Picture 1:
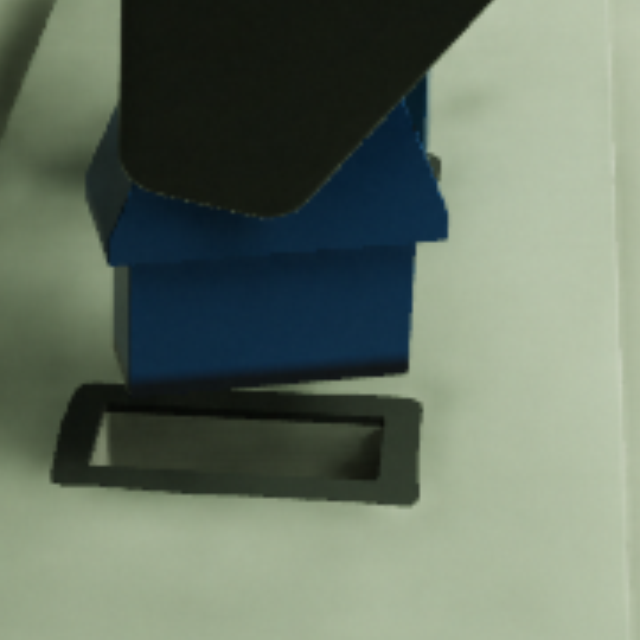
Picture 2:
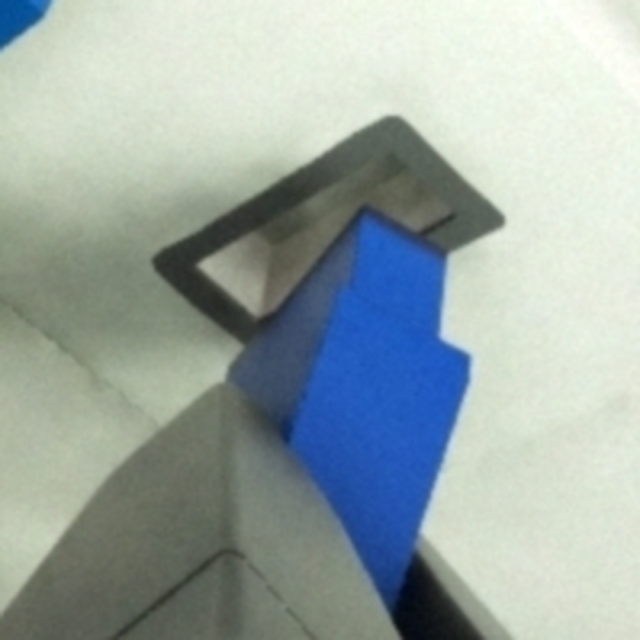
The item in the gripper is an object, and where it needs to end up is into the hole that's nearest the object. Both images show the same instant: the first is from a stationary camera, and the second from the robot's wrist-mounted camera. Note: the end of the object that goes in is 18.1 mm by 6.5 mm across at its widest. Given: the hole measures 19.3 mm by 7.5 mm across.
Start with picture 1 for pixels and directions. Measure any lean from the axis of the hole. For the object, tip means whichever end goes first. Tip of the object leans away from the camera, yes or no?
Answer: No

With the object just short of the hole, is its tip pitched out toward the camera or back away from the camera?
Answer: Out toward the camera

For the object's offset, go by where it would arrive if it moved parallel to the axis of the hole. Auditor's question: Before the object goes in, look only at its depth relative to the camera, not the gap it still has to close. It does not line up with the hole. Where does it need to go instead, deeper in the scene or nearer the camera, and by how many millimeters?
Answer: Deeper in the scene, 1.0 mm

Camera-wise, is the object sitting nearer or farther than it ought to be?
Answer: nearer

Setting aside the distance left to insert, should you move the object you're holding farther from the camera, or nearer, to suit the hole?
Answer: Farther

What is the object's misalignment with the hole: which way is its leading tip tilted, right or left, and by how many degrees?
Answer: Left, 2 degrees

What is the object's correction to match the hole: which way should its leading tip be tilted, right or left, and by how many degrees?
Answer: Right, 2 degrees

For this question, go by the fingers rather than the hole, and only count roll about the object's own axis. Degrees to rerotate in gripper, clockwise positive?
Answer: +13°

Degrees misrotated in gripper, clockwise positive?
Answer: -13°

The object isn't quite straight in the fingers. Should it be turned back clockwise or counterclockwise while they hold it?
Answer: It should be turned back clockwise, 13 degrees.

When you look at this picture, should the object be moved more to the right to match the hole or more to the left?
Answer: left

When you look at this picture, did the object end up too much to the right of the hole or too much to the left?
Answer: right

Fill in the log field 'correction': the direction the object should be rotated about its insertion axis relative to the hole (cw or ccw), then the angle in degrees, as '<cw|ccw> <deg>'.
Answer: cw 18

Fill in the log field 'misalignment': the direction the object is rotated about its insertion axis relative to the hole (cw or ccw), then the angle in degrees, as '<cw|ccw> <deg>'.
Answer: ccw 18
